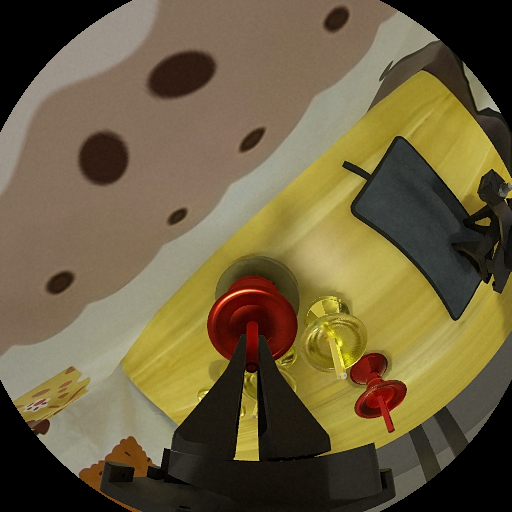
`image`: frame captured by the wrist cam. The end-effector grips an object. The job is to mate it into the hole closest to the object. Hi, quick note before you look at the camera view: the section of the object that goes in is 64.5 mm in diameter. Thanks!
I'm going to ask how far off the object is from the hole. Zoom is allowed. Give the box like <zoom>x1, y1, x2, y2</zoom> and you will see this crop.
<zoom>150, 210, 320, 380</zoom>
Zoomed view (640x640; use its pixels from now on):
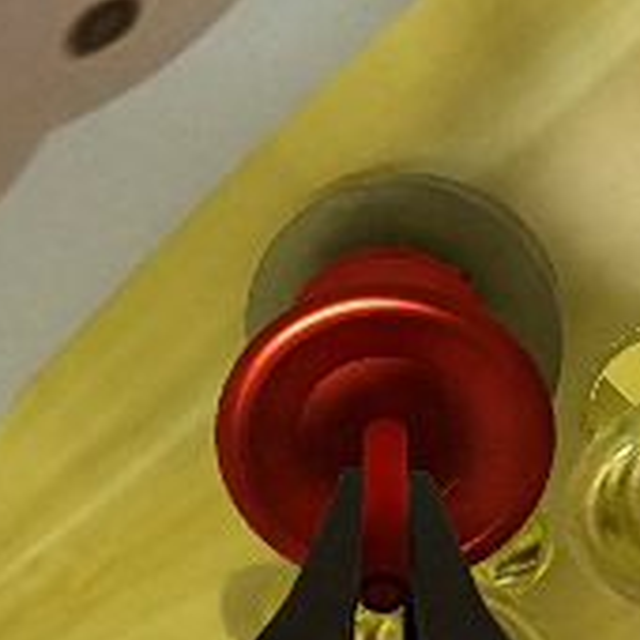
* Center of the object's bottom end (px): (387, 348)
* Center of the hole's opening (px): (395, 346)
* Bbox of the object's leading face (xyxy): [284, 246, 490, 442]
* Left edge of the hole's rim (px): (300, 338)
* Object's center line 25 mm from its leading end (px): (386, 374)
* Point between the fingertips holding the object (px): (385, 489)
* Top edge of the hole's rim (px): (395, 247)
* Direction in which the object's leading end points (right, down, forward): [-0.01, -0.06, 1.00]
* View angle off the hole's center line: 23°

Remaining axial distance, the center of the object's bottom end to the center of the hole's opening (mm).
Unclear at this size: probably 0 to 16 mm. A closer look would settle it.
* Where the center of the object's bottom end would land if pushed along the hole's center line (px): (396, 336)
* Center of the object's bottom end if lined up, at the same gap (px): (386, 359)

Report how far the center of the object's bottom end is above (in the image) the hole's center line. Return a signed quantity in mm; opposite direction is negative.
+3.6

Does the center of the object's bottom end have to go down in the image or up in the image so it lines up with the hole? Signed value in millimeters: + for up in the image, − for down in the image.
-3.6

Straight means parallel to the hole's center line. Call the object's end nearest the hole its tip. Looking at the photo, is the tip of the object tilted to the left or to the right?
To the left.

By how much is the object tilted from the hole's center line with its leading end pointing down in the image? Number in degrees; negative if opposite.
+1

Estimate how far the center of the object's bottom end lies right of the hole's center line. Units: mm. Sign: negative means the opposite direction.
+0.3
